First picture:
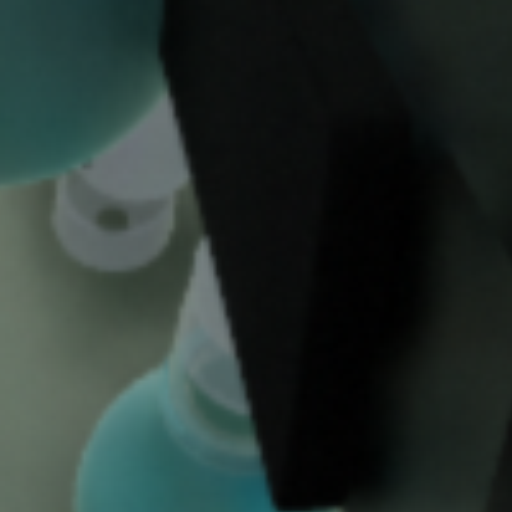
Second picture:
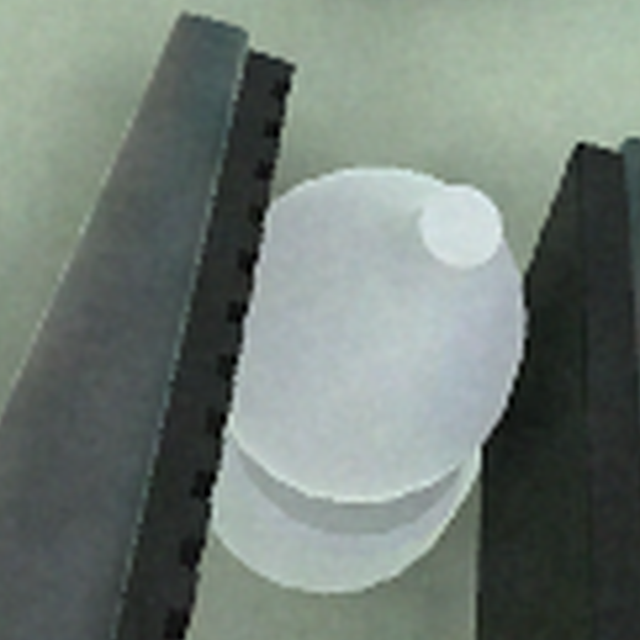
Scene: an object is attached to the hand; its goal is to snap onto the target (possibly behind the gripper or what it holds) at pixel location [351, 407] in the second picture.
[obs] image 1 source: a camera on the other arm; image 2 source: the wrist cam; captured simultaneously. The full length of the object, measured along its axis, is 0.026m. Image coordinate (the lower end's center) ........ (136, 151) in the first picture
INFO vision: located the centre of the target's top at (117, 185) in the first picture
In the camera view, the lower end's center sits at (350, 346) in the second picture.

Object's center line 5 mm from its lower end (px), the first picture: (137, 132)
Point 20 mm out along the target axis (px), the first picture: (128, 114)
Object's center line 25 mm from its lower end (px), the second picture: (457, 231)
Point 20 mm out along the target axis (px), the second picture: (409, 317)
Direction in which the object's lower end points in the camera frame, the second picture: [-0.23, 0.47, 0.85]
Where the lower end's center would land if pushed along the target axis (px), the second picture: (323, 391)
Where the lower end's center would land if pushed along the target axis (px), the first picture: (130, 187)

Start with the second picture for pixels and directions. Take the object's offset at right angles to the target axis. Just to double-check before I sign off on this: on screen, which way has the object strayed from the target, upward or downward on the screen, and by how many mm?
Upward, 1.0 mm

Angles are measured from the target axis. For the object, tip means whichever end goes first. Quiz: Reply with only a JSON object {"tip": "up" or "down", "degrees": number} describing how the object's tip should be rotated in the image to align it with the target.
{"tip": "down", "degrees": 2}

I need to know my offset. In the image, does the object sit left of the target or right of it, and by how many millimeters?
Left of it, 1.9 mm

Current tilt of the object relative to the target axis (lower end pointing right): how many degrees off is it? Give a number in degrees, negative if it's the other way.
-3

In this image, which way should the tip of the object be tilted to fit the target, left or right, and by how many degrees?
Right, 3 degrees

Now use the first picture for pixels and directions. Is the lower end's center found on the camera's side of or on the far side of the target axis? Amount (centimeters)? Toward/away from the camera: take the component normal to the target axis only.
0.00 cm
